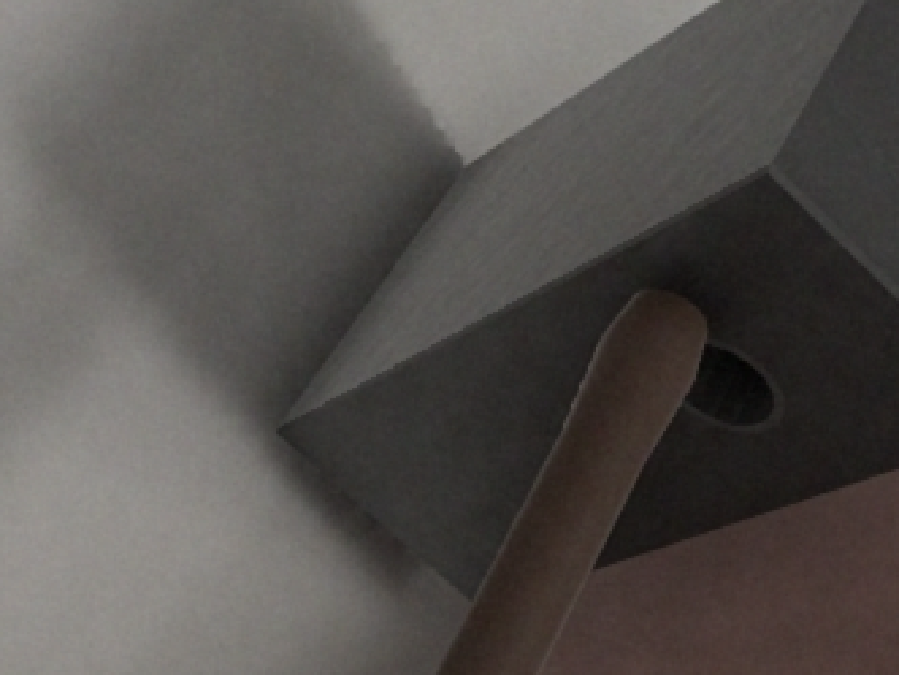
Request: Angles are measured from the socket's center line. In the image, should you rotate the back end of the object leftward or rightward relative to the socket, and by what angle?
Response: Leftward, 2.5°

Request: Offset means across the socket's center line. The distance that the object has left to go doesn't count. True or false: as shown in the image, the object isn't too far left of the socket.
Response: False

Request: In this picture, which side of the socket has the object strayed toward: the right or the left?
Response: It has strayed toward the left.

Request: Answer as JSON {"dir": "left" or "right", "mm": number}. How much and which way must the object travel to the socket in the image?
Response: {"dir": "right", "mm": 6}

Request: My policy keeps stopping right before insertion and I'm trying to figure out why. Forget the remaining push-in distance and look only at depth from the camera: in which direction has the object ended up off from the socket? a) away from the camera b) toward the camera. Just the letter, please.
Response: b
